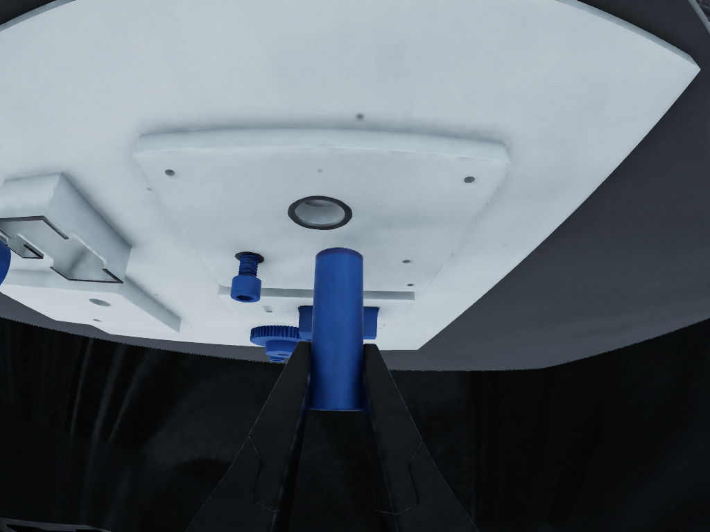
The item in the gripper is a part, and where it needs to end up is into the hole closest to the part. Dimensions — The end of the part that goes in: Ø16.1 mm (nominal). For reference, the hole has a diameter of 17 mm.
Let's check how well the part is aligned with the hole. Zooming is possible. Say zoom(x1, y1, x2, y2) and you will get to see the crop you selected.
zoom(150, 80, 510, 440)
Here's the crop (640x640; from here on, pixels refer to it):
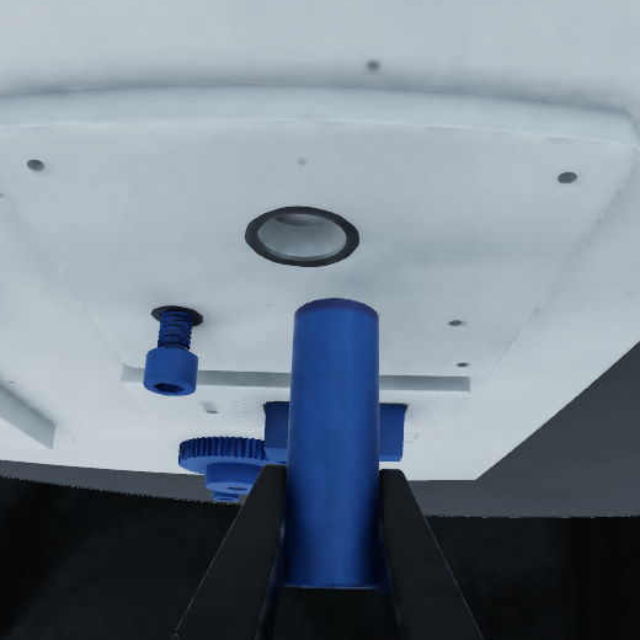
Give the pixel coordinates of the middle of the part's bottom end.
[336, 315]
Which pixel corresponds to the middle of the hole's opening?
[301, 238]
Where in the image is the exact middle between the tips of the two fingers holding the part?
[340, 473]
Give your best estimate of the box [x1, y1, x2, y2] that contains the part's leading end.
[294, 296, 378, 332]
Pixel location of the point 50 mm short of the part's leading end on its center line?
[330, 587]
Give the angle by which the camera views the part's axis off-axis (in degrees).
65°
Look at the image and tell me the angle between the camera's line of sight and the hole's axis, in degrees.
59°
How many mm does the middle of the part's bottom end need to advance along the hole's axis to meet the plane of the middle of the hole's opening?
13.4 mm
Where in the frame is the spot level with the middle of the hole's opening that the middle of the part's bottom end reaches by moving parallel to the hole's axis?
[337, 254]
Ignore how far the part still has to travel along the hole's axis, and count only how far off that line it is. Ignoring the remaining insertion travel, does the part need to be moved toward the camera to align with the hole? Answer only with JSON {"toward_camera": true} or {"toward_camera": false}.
{"toward_camera": true}
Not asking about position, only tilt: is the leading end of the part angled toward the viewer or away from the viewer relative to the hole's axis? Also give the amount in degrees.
0°
